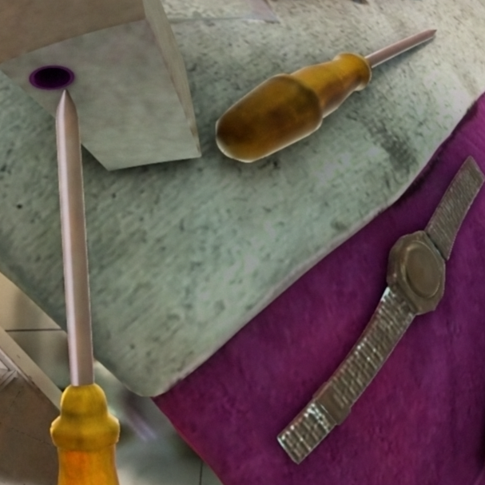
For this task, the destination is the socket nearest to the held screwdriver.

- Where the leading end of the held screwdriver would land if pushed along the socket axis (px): (64, 78)

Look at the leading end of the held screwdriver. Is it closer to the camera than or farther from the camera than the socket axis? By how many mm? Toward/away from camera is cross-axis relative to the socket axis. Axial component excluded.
0 mm

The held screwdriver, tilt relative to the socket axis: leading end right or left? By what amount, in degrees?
Right, 1°

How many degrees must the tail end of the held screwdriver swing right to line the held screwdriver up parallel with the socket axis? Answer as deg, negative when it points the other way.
1
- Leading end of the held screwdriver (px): (65, 90)
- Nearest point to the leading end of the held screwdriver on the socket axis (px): (52, 90)

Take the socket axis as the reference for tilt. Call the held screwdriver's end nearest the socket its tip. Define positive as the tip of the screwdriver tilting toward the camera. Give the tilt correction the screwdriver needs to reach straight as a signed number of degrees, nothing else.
-4

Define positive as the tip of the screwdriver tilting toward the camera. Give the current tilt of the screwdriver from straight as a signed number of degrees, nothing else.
4
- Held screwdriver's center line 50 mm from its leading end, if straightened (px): (80, 291)
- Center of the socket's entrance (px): (51, 78)
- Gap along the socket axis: 4 mm
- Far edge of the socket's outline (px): (52, 87)
